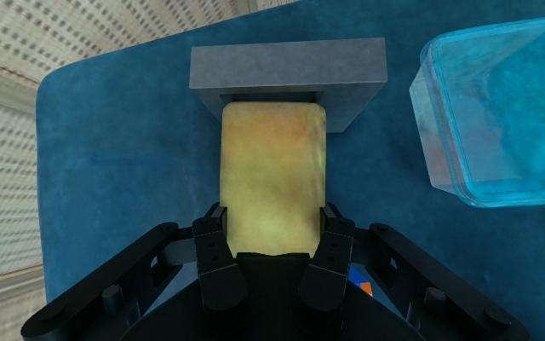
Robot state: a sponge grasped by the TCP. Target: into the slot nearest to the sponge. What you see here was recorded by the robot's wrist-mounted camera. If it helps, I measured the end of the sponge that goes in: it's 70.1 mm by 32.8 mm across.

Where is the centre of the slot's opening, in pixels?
(272, 104)
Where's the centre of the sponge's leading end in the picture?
(273, 109)
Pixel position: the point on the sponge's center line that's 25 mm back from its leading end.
(273, 142)
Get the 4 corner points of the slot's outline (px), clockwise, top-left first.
(217, 94), (324, 90), (316, 112), (231, 114)
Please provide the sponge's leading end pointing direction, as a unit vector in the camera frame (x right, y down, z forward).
[0.01, -1.00, 0.07]
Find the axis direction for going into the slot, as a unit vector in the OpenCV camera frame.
[0.00, -0.99, 0.13]
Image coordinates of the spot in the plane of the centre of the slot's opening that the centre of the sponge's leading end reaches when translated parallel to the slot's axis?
(273, 104)
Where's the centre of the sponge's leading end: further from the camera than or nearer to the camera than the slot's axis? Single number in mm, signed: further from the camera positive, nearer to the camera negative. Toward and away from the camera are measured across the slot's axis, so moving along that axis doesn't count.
-0.4
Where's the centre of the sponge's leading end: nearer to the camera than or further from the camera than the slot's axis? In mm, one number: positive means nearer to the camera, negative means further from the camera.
0.4
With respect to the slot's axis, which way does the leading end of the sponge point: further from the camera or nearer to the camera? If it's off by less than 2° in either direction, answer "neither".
Nearer
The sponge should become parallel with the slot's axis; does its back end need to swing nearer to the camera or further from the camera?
Nearer
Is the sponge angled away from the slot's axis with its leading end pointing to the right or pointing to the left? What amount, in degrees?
0°
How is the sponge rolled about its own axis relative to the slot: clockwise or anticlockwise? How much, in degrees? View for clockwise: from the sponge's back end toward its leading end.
Clockwise, 4°
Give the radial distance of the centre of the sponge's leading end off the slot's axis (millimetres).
1.1 mm
